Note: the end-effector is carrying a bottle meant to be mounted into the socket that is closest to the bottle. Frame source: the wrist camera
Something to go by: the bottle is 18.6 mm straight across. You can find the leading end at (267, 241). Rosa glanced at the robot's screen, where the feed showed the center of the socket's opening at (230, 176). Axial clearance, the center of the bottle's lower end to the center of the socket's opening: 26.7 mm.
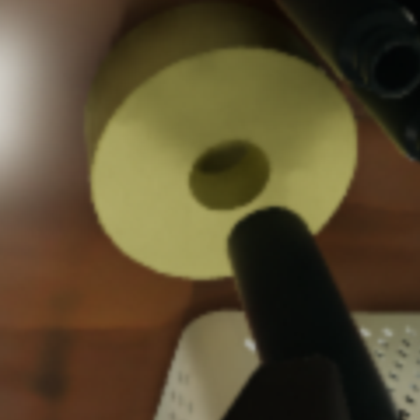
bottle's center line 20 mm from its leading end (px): (290, 300)
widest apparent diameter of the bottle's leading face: 86 px
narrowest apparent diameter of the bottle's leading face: 68 px
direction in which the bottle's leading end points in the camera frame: [-0.33, -0.54, 0.77]
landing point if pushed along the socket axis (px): (237, 173)
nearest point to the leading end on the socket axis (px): (259, 245)

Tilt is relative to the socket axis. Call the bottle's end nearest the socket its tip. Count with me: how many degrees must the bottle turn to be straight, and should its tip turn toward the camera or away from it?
6 degrees, toward the camera.

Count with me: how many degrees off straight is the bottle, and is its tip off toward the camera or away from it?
6 degrees, away from the camera.
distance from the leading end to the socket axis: 2.0 mm
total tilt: 6 degrees
